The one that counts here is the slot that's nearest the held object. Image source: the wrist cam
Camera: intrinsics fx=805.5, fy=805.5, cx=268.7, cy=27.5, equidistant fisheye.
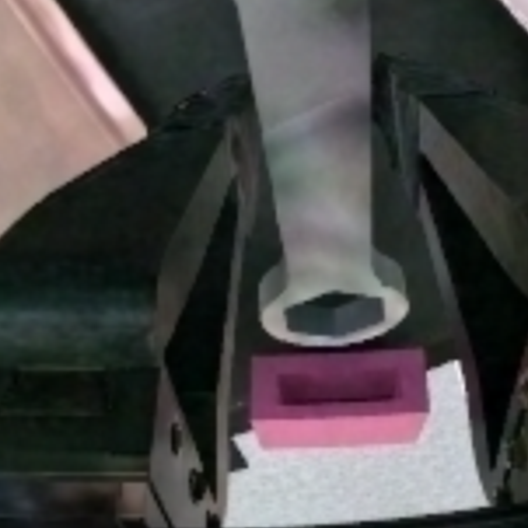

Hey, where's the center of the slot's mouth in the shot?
[339, 387]
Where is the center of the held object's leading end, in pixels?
[336, 329]
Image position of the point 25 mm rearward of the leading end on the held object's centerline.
[332, 288]
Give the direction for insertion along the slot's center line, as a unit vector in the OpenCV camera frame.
[0.07, 0.66, 0.75]
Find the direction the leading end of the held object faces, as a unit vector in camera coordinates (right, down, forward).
[0.10, 0.72, 0.69]
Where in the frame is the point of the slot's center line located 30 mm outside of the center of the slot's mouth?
[340, 356]
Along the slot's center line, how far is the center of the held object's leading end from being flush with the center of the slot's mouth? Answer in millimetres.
Unclear at this size: about 23 to 48 mm. A closer look would settle it.
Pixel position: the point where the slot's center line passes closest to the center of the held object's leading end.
[340, 359]
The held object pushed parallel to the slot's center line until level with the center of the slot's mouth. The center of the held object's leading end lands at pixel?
[335, 360]
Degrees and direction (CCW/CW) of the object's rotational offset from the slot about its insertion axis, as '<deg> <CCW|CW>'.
3 CCW
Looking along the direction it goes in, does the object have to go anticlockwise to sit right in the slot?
No
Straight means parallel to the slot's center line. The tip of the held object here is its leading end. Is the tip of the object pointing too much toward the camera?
Yes
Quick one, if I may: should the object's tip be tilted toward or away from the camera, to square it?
Away
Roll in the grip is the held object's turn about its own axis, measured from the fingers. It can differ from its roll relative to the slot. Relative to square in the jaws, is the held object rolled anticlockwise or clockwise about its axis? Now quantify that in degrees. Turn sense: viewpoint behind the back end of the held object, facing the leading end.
1° anticlockwise
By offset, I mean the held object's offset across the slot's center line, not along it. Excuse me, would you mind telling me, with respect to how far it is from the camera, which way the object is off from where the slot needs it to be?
Too far from the camera
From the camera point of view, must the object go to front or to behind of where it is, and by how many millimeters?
To front, 8.6 mm
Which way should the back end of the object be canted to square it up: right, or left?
It should be canted right.
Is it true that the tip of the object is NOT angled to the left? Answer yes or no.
yes
